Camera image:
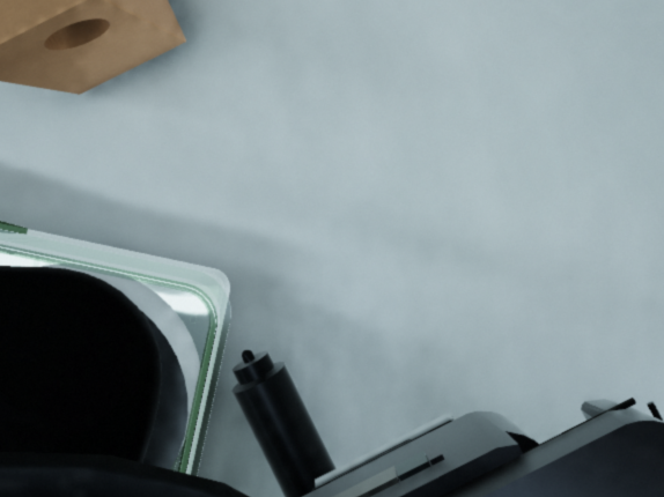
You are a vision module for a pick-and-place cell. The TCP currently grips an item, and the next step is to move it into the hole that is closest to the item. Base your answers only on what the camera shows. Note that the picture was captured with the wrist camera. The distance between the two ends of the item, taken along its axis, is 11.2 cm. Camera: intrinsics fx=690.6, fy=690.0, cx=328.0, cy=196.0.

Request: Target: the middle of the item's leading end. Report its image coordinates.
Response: [244, 350]
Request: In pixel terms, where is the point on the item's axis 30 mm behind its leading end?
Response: [304, 470]
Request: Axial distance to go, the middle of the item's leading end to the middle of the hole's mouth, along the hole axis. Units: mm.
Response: 76.3 mm
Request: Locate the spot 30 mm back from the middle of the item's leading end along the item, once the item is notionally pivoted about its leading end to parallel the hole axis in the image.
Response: [301, 471]
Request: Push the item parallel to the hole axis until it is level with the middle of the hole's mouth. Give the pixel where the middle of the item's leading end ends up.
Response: [98, 35]
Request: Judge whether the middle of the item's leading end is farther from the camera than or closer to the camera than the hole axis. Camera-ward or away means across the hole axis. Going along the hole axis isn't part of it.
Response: Farther
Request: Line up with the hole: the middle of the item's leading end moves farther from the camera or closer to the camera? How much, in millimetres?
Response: Closer, 5.2 mm
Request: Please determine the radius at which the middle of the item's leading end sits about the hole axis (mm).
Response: 6.5 mm
